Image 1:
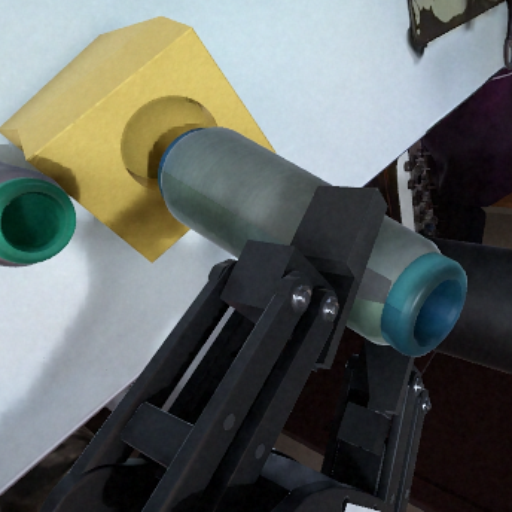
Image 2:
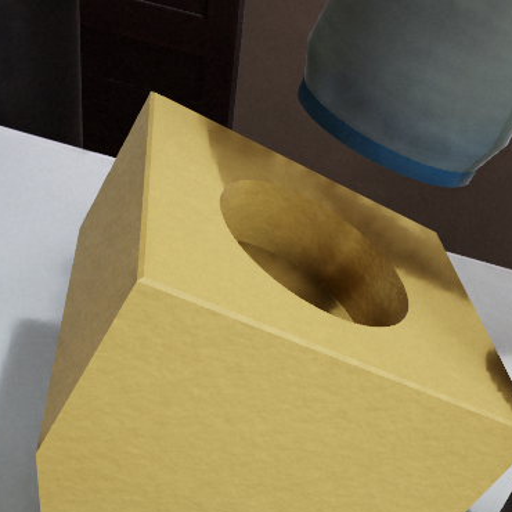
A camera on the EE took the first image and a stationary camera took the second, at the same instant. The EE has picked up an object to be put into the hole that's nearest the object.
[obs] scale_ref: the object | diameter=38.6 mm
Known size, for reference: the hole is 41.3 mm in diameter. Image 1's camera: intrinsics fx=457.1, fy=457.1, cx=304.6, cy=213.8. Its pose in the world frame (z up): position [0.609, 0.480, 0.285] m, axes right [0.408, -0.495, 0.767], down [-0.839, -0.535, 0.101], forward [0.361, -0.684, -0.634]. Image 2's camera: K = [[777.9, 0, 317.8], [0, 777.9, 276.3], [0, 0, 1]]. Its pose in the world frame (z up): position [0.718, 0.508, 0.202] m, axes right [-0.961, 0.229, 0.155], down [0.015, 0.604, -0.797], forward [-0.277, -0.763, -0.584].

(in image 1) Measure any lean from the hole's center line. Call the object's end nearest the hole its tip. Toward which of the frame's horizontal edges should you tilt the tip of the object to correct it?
Toward the top edge
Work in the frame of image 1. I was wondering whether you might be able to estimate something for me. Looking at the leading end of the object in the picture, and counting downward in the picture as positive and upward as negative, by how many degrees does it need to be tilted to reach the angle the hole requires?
-4°
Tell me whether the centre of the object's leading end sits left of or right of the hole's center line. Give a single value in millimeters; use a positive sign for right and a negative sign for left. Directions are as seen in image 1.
2
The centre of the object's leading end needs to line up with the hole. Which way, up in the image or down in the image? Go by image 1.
up
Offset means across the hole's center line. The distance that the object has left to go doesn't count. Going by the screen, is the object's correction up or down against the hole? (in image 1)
The correction is up on the screen.
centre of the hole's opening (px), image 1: (173, 146)
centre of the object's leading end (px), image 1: (202, 172)
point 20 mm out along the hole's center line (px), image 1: (190, 162)
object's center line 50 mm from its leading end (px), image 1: (279, 218)
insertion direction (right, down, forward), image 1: [-0.54, -0.43, 0.73]
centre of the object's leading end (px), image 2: (385, 132)
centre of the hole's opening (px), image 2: (317, 249)
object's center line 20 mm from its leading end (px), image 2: (441, 27)
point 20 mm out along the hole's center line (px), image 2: (377, 164)
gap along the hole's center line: 25 mm
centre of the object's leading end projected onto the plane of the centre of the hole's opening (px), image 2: (312, 237)
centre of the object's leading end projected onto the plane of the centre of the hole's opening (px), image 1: (179, 151)
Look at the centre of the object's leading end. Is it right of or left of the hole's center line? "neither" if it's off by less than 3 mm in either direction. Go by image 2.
neither
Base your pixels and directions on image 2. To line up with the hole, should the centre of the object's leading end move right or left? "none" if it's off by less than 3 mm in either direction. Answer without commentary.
none
